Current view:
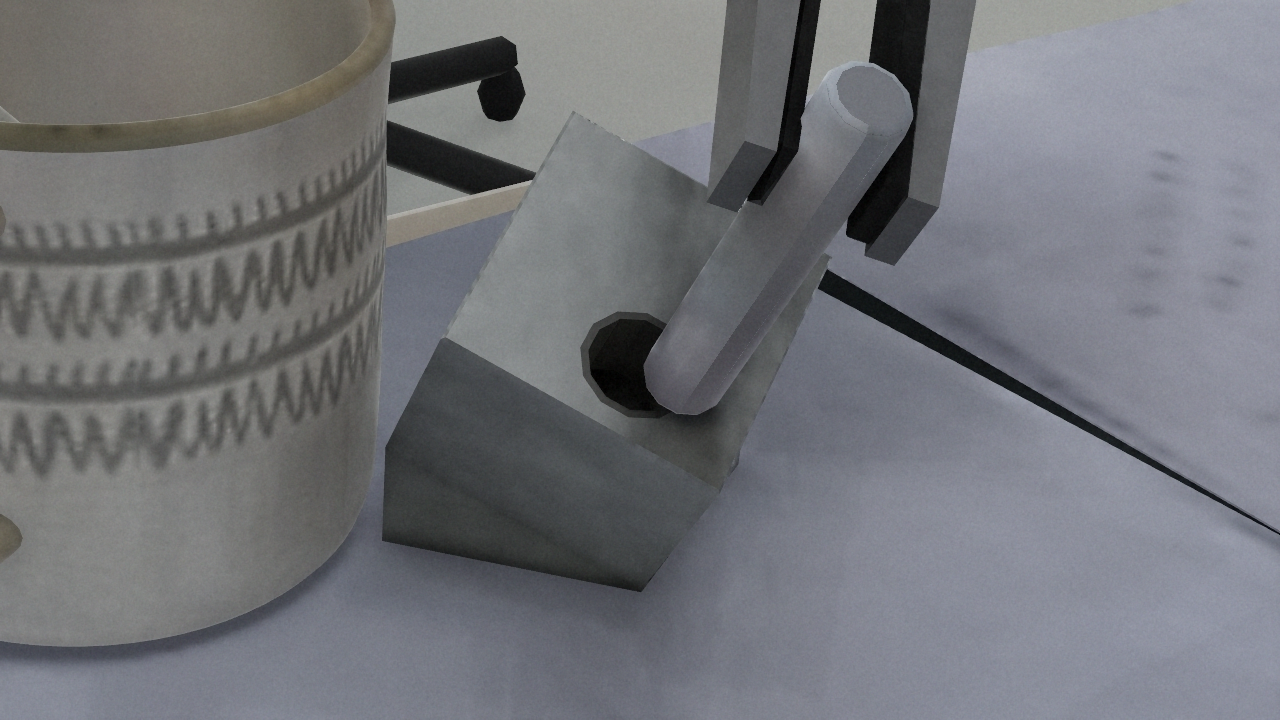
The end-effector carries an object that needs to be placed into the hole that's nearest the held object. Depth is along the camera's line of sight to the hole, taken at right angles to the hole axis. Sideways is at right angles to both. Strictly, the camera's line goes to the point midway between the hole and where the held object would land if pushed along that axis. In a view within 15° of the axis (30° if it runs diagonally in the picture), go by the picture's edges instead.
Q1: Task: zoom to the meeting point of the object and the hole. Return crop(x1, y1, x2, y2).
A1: crop(510, 210, 800, 500)
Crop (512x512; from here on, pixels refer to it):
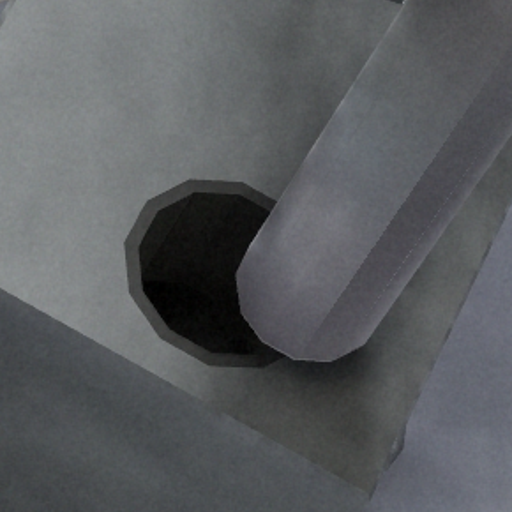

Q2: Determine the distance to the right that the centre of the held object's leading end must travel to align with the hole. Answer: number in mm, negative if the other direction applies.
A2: -6.3

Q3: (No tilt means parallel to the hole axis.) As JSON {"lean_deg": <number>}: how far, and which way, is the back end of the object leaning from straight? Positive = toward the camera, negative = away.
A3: {"lean_deg": -5}

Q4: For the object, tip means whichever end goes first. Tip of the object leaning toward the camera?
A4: Yes

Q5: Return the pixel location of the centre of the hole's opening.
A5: (226, 272)

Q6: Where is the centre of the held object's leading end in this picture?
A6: (300, 304)

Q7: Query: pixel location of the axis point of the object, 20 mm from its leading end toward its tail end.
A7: (389, 171)

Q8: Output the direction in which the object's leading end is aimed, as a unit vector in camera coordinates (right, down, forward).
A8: [-0.32, 0.51, 0.80]

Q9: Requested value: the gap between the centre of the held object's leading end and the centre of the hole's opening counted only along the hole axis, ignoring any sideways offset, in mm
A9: 1.7

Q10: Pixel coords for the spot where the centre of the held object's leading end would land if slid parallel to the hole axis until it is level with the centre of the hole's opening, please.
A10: (293, 313)

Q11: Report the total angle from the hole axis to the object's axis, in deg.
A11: 5
